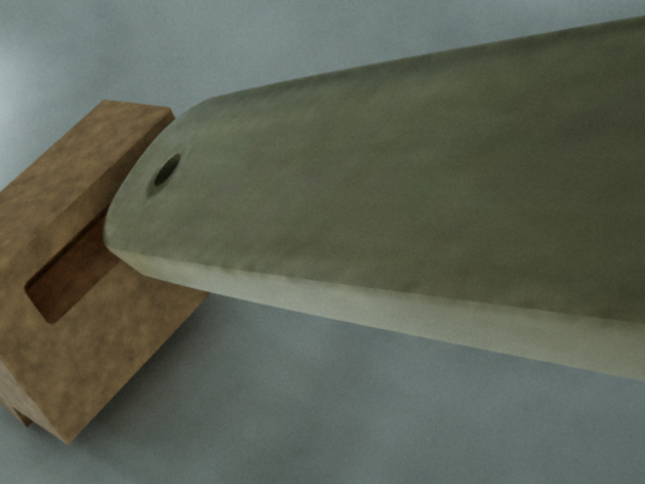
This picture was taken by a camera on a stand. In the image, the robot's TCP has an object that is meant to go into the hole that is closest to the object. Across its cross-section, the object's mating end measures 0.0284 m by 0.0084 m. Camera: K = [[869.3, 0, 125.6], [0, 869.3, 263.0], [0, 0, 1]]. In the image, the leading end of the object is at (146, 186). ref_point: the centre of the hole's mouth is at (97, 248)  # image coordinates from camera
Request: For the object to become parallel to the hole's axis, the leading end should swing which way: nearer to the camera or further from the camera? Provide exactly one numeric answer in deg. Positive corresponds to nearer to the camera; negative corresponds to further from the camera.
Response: 20

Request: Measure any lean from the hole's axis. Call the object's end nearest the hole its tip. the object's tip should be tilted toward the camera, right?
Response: yes

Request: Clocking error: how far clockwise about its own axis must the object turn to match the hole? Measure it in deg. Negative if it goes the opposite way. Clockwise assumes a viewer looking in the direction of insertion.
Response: 16

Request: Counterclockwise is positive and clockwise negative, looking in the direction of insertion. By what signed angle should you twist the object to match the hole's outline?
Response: -16°

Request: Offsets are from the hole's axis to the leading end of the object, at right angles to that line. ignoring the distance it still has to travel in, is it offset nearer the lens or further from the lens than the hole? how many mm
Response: further from the lens, 2.0 mm

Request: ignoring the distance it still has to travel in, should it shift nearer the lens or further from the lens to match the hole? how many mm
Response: nearer the lens, 2.0 mm

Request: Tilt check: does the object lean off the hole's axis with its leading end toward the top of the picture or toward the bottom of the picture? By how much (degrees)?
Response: 3° down

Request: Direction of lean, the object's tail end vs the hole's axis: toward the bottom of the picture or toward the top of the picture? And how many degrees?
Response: 3° up

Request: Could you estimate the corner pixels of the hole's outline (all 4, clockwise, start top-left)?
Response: (21, 287), (142, 171), (166, 214), (51, 328)

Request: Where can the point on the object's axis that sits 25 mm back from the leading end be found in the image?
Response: (207, 187)

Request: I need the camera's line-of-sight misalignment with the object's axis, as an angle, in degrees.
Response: 20

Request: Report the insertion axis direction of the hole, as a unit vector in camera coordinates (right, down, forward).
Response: [-0.60, -0.22, 0.77]

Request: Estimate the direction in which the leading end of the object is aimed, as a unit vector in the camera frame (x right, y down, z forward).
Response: [-0.32, -0.09, 0.94]

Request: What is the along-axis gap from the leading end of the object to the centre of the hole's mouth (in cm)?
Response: 0.55

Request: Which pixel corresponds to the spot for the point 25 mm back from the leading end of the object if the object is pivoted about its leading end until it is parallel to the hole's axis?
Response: (251, 211)

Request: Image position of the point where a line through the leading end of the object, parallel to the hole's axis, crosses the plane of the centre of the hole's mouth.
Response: (126, 181)
